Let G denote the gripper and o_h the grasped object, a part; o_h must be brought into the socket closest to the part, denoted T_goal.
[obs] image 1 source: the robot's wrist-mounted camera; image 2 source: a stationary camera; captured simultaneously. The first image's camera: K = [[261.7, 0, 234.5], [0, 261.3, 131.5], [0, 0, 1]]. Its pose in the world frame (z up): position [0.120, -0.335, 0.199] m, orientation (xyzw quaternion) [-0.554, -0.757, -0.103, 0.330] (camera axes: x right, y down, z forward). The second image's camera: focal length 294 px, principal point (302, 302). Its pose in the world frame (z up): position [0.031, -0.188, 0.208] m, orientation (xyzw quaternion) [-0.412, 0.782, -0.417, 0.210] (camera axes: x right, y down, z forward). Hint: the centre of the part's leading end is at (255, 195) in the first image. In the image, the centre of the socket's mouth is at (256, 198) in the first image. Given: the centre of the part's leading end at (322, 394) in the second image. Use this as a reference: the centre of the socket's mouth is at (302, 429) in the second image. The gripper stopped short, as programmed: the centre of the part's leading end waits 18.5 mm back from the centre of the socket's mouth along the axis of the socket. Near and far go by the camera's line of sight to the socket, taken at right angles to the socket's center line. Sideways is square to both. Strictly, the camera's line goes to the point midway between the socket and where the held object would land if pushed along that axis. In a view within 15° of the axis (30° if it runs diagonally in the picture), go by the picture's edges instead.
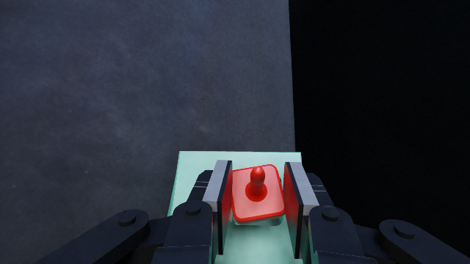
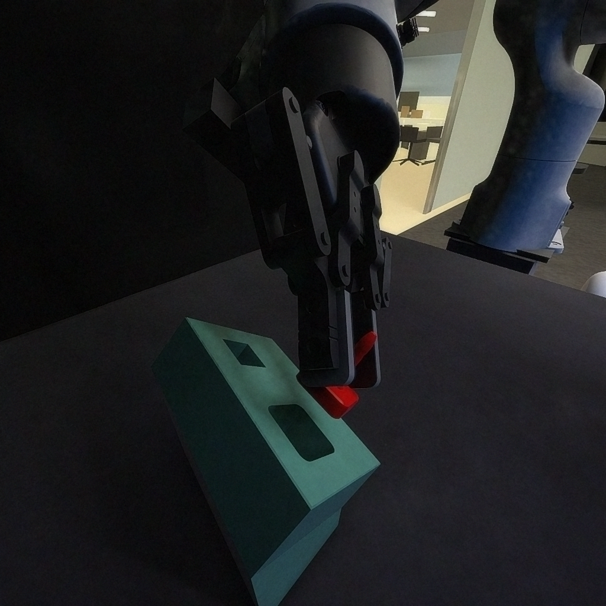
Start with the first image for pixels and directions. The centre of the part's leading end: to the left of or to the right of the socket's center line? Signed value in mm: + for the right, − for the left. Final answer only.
-0.6
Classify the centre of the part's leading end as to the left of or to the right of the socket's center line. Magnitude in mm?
left, 0.6 mm
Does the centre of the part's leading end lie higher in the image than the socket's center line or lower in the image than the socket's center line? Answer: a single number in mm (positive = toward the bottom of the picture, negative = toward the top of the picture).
3.0
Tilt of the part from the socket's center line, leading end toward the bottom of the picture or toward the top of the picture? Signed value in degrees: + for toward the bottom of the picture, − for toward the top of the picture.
1
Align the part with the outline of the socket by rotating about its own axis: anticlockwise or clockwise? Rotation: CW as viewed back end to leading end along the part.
clockwise
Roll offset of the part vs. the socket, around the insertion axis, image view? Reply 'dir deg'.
ccw 11
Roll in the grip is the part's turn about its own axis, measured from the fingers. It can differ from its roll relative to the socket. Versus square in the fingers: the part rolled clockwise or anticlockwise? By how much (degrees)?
anticlockwise, 12°
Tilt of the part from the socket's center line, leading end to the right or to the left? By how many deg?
left, 1°
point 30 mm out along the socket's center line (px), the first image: (257, 182)
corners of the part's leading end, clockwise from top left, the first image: (226, 175), (274, 167), (287, 217), (234, 226)
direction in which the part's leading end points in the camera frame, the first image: [0.04, 0.48, 0.88]
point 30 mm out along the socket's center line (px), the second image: (342, 379)
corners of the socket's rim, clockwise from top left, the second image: (264, 405), (299, 403), (337, 451), (305, 463)
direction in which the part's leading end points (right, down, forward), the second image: [-0.61, 0.78, 0.16]
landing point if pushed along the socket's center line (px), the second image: (298, 423)
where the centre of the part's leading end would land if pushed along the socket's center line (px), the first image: (255, 203)
